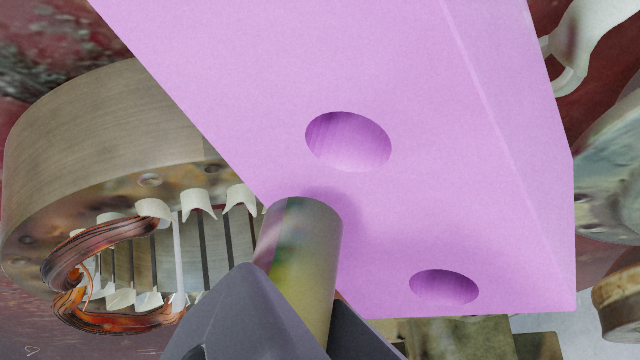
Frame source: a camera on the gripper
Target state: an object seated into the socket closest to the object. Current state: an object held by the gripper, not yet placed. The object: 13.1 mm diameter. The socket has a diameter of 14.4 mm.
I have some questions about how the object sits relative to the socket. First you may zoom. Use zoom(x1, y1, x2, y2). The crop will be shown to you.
zoom(190, 10, 480, 300)
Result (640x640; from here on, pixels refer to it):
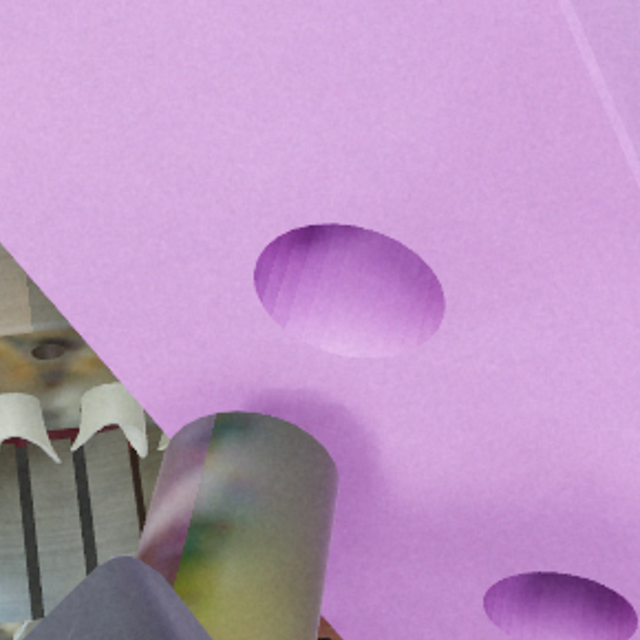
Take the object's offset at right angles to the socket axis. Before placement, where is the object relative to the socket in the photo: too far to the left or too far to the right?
It's too far to the left.
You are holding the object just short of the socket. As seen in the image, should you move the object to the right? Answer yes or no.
Yes
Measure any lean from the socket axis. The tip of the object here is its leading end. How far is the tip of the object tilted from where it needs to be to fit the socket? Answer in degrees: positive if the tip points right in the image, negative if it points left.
-4°
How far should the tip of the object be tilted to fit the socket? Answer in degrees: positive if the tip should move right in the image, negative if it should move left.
+4°
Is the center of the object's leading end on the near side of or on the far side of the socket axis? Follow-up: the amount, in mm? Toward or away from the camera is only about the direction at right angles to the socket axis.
8 mm to the far side
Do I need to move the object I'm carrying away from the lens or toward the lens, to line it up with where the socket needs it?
I need to move it toward the lens.
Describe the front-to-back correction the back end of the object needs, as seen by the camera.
Leaning away from the camera
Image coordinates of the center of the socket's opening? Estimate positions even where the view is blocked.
(348, 294)
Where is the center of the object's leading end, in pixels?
(251, 472)
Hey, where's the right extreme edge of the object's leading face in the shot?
(338, 492)
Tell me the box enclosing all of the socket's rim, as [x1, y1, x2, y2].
[254, 224, 445, 358]
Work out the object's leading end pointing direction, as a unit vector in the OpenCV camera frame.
[0.14, -0.69, 0.71]
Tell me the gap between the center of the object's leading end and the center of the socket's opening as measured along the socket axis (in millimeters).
12
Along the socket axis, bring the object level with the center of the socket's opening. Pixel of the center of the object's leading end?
(288, 350)
